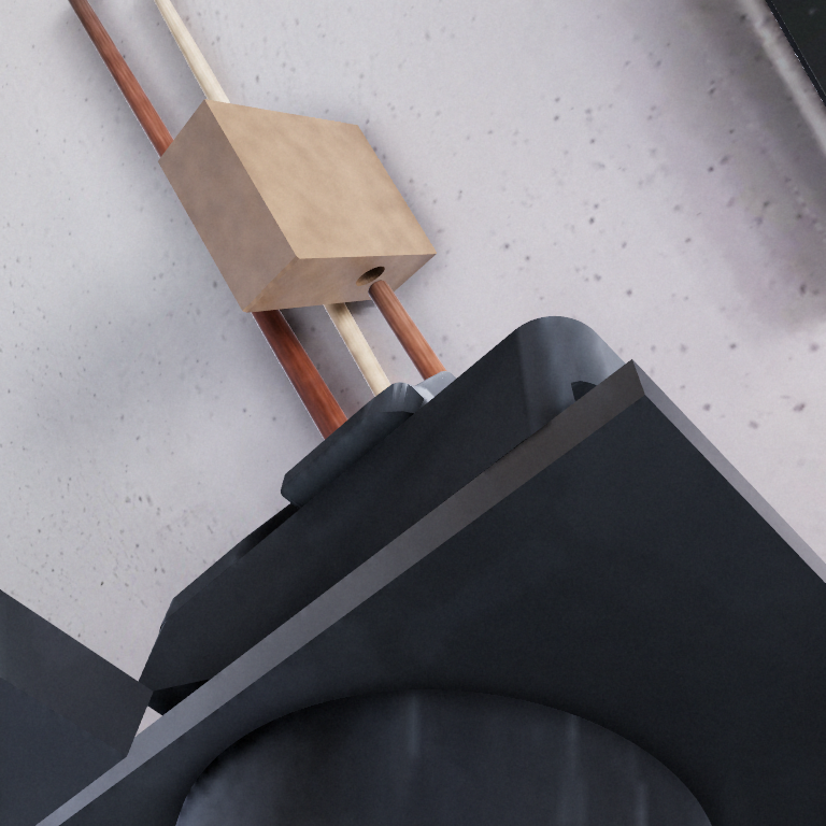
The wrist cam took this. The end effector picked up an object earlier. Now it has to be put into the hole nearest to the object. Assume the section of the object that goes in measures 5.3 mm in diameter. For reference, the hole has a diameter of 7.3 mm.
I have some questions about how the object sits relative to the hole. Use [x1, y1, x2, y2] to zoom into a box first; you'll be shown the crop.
[310, 230, 460, 380]
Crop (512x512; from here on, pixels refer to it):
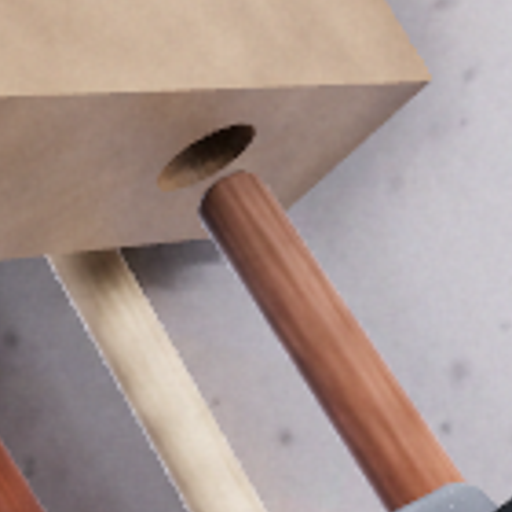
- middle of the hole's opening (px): (205, 157)
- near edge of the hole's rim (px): (196, 141)
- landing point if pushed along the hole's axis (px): (205, 156)
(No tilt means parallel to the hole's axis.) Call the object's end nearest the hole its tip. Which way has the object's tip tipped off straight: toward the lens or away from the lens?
Away from the lens, by 5°.
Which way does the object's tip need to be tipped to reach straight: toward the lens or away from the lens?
Toward the lens, by 5°.
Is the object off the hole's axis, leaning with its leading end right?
no
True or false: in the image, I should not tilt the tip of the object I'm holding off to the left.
True
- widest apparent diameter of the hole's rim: 113 px
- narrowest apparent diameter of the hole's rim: 37 px
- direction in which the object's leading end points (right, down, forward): [-0.52, -0.81, 0.26]
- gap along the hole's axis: 2 mm
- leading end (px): (223, 188)
